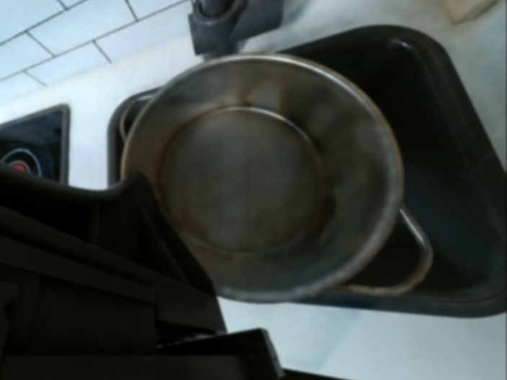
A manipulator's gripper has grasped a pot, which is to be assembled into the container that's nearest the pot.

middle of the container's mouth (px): (243, 167)
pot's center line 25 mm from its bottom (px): (230, 173)
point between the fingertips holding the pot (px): (134, 179)
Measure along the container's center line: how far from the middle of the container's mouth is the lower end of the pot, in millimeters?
Unclear when looking along the axis: probably 8 to 28 mm. A look from the side would settle it.
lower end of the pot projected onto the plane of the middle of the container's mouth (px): (231, 180)
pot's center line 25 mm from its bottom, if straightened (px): (230, 172)
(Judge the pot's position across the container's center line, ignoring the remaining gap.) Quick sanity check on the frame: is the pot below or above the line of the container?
Below
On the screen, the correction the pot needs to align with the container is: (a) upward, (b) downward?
(a) upward
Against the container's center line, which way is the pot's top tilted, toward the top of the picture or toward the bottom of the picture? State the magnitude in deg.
1° down
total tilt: 1°
